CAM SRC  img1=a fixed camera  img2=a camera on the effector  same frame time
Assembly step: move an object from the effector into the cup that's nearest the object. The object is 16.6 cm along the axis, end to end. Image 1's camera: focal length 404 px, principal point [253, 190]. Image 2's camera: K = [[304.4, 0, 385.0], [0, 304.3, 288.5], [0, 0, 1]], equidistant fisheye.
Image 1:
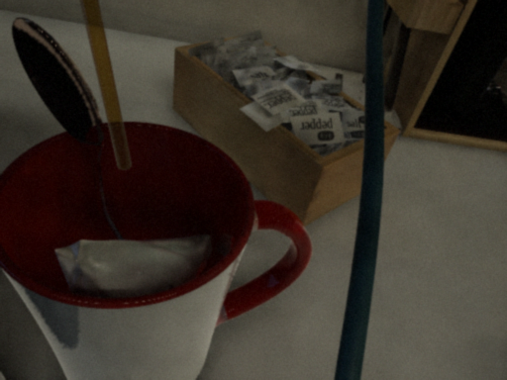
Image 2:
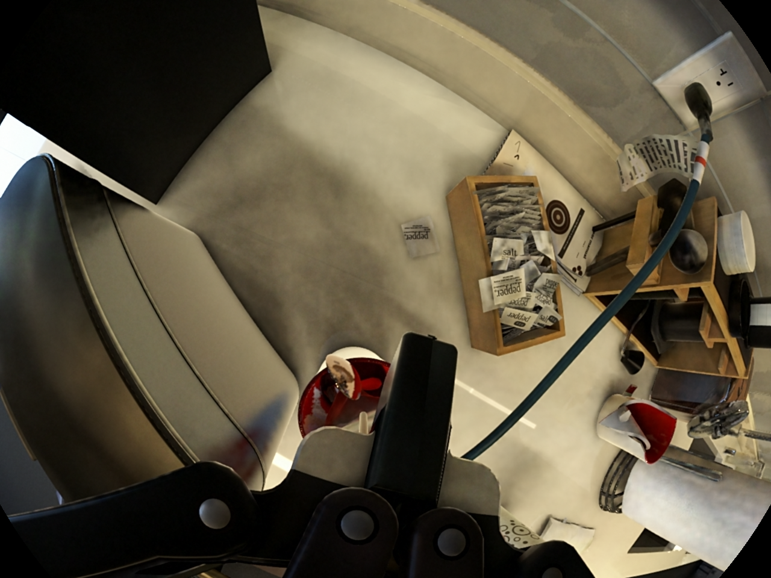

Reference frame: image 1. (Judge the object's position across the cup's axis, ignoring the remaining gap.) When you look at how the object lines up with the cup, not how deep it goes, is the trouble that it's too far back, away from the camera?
Yes
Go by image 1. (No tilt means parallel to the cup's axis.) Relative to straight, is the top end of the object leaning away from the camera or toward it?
It leans 7 degrees away from the camera.
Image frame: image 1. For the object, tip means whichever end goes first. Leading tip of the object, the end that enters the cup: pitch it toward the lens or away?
Away
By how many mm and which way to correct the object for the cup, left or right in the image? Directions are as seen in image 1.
1.4 mm right
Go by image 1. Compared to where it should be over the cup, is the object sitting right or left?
left
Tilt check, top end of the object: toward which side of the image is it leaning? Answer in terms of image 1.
Left
